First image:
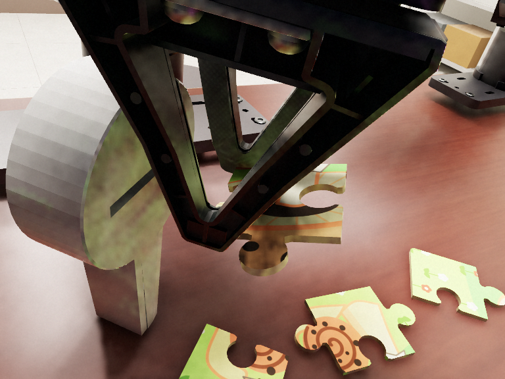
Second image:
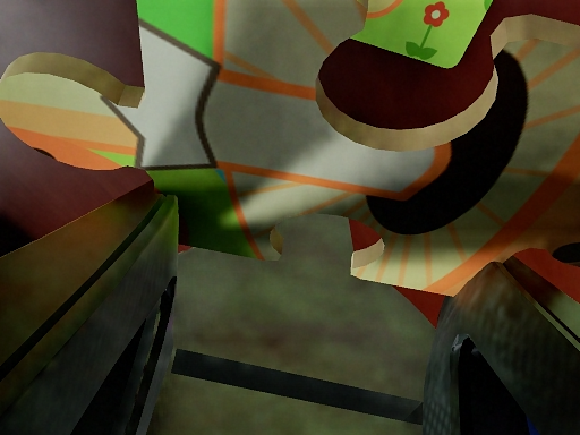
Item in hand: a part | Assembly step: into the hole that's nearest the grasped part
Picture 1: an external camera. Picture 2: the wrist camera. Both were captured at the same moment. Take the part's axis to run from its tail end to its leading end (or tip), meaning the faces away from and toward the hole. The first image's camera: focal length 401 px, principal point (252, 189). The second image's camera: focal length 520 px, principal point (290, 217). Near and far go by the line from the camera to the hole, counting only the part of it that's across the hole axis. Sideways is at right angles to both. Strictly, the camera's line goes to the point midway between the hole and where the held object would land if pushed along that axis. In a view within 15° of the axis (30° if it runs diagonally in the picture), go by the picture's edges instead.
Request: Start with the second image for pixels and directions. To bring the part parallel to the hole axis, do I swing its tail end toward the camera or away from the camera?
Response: away
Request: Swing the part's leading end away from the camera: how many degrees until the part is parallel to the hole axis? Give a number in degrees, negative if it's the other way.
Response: -19
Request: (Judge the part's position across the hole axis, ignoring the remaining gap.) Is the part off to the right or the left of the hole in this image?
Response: The left
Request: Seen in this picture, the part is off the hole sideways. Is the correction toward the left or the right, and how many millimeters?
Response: Toward the right, 8 mm
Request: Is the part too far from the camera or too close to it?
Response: Too far from the camera, by 1 mm.
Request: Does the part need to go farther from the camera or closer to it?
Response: Closer to the camera, by 1 mm.
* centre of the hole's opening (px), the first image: (149, 175)
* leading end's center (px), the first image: (223, 197)
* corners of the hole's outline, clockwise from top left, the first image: (109, 207), (180, 142), (180, 152), (110, 217)
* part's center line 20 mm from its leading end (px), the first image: (280, 197)
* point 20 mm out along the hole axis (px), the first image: (203, 195)
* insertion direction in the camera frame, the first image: [-0.93, -0.33, 0.19]
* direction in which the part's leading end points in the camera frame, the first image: [-0.96, -0.01, 0.27]
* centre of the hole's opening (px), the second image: (305, 388)
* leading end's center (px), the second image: (314, 261)
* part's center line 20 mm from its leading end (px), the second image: (356, 177)
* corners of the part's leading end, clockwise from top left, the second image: (164, 223), (458, 280), (459, 297), (159, 240)
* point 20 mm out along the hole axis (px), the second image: (354, 316)
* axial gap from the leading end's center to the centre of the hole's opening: 24 mm
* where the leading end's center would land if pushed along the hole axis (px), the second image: (263, 356)
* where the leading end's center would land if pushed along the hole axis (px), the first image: (160, 174)
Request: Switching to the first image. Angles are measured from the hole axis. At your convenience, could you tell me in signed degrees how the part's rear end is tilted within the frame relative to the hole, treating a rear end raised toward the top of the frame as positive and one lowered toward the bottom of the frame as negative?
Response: +18°
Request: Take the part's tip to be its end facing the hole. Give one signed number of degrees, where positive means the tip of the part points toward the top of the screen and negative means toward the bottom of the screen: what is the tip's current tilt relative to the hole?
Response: -18
